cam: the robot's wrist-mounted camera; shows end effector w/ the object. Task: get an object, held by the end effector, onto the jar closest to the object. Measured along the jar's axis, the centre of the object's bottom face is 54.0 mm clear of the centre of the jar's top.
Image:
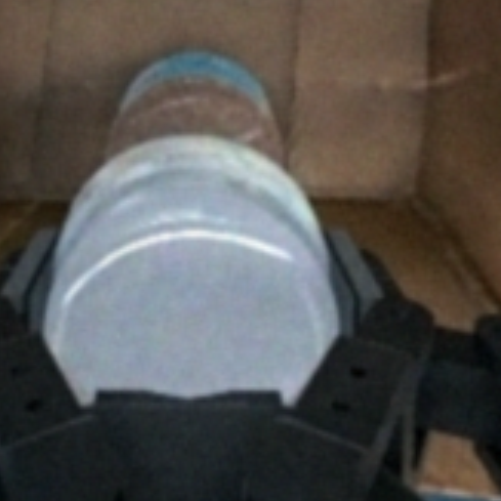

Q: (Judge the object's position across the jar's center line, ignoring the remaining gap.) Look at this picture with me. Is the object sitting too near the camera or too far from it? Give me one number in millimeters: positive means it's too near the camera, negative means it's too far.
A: +3 mm
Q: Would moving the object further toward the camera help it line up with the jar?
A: No
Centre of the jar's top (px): [194, 181]
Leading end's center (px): [191, 257]
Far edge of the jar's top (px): [193, 260]
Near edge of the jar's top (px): [195, 98]
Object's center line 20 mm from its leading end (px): [191, 304]
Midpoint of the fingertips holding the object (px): [192, 262]
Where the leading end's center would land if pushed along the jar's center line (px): [192, 174]
